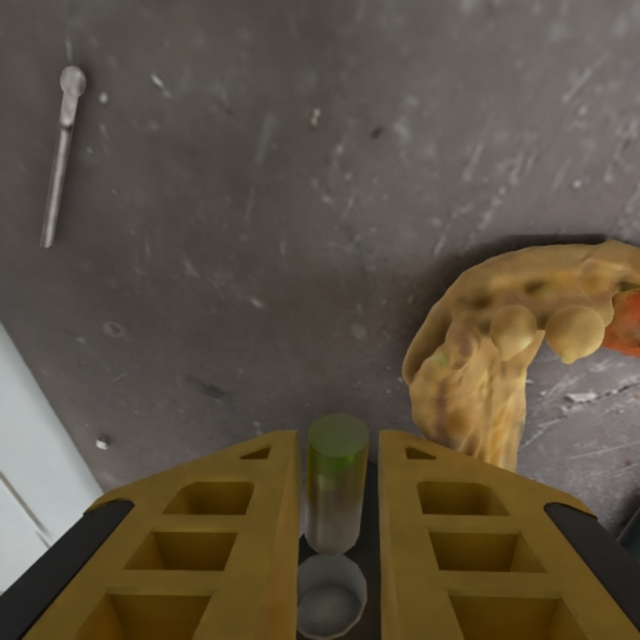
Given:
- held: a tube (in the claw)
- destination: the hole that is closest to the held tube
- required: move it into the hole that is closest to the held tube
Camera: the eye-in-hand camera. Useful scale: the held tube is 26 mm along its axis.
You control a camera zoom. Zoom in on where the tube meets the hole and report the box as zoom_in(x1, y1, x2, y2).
zoom_in(160, 290, 510, 640)
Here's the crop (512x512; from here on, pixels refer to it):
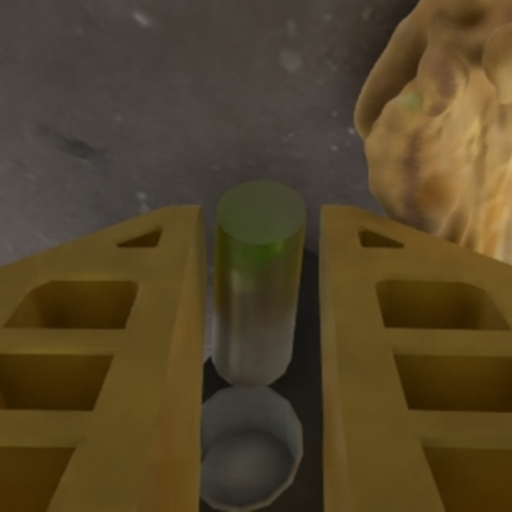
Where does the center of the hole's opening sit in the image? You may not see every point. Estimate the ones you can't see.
[242, 443]
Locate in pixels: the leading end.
[251, 351]
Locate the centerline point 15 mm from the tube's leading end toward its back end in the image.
[255, 276]
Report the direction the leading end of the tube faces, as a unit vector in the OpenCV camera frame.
[-0.03, 0.87, 0.49]
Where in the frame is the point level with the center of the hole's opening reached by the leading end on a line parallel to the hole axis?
[255, 392]
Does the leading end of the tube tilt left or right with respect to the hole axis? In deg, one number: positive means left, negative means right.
+5.8
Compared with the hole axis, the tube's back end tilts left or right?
right
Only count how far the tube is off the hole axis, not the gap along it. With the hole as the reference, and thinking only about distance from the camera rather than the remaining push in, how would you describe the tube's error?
Further from the camera than the target
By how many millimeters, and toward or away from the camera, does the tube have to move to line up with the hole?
7.2 mm toward the camera.
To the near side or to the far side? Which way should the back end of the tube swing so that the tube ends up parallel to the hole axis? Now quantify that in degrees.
near side, 6.0 deg
